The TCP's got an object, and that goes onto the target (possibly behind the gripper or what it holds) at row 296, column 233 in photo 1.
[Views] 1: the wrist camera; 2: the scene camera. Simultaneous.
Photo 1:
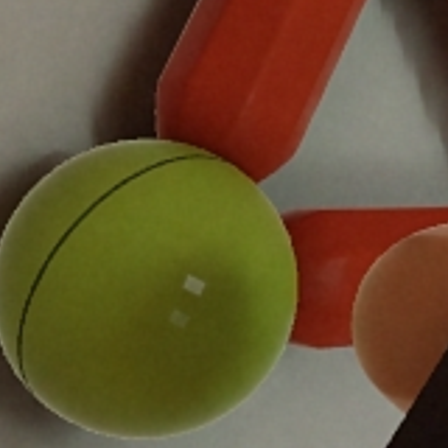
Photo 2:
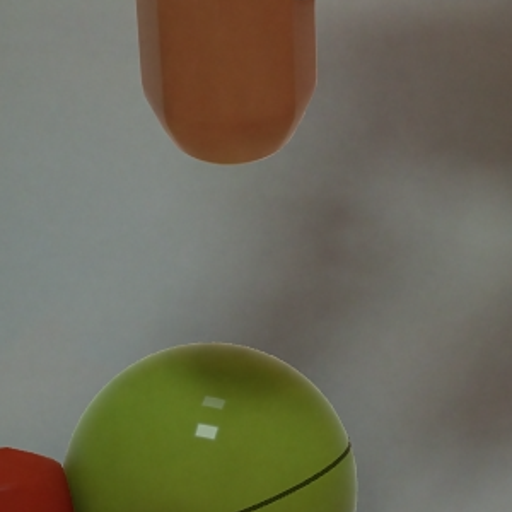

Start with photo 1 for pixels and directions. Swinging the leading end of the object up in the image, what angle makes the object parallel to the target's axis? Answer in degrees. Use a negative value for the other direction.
-1
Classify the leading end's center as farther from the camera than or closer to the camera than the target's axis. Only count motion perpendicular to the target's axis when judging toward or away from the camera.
Closer
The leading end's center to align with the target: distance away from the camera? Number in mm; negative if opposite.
4
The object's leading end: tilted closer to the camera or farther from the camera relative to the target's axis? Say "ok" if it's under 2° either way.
ok
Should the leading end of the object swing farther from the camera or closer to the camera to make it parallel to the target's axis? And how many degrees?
1° farther
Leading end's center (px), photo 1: [229, 295]
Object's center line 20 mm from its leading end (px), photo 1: [355, 312]
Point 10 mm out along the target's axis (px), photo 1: [290, 302]
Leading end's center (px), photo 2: [241, 334]
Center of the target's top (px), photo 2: [206, 372]
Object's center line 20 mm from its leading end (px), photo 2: [235, 186]
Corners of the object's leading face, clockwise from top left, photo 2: [123, 310], [288, 266], [362, 358], [192, 407]
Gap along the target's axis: 5 mm
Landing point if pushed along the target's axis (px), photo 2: [242, 370]
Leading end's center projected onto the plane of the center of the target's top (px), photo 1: [201, 292]
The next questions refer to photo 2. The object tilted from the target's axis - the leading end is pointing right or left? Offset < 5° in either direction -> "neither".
neither
